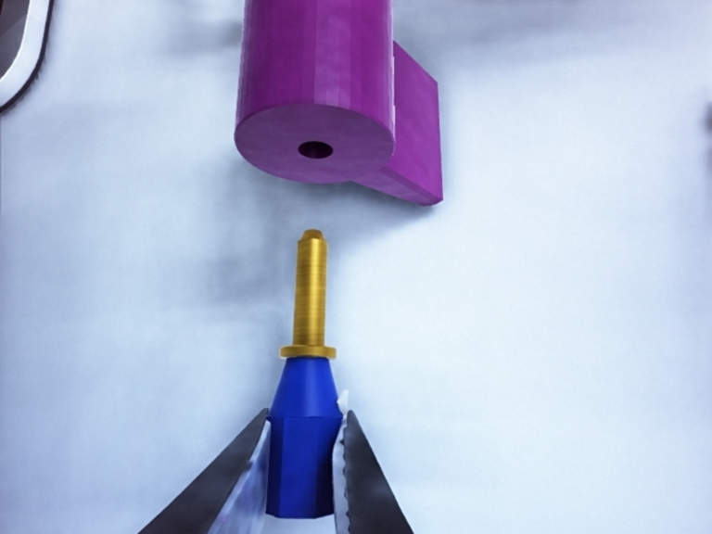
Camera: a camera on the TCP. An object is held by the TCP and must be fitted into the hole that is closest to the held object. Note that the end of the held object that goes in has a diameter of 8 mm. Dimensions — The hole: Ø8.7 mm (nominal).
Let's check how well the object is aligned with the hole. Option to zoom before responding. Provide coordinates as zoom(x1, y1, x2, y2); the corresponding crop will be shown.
zoom(150, 70, 460, 380)
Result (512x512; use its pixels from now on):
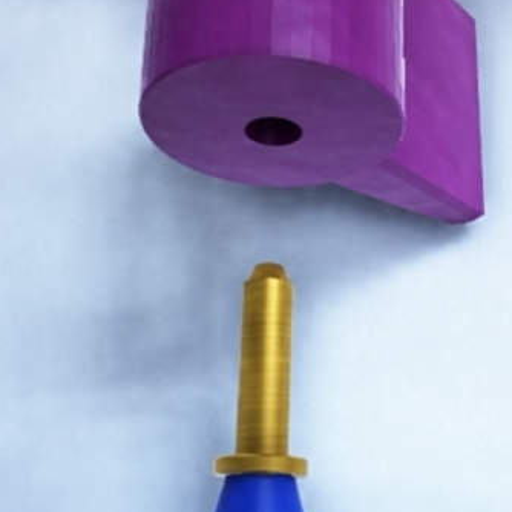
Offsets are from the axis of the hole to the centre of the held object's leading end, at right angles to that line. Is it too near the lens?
No
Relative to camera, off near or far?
Far
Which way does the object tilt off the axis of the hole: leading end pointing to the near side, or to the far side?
far side
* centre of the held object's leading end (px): (269, 266)
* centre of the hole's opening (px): (273, 131)
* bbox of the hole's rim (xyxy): [244, 116, 302, 145]
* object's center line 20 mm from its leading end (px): (264, 389)
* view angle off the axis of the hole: 61 degrees
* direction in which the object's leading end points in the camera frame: [0.01, -0.96, 0.27]
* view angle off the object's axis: 70 degrees
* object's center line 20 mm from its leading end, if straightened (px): (265, 390)
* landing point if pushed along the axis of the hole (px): (272, 168)
